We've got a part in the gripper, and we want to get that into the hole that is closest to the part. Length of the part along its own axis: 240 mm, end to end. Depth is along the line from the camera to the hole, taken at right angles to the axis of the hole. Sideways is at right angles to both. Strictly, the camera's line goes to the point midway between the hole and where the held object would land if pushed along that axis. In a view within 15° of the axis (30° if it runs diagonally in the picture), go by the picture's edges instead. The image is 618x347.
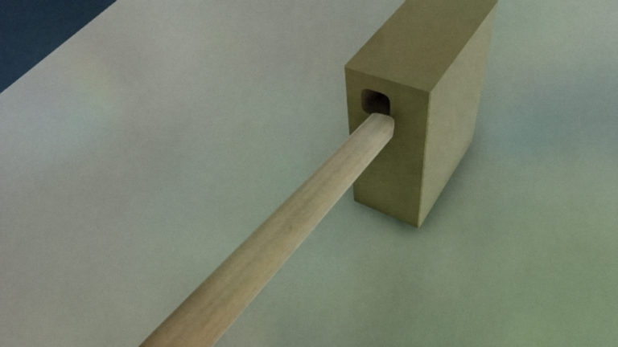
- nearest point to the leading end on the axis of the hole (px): (369, 111)
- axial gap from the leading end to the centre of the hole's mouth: 3.6 mm
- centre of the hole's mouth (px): (375, 104)
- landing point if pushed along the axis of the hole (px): (387, 118)
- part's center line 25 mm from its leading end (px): (345, 164)
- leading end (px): (382, 125)
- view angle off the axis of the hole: 48 degrees
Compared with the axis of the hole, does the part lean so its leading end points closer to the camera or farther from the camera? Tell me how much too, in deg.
17 degrees farther
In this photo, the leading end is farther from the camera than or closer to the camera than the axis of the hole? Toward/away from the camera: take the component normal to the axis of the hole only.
farther
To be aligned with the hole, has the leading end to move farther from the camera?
no
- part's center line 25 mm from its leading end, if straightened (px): (337, 183)
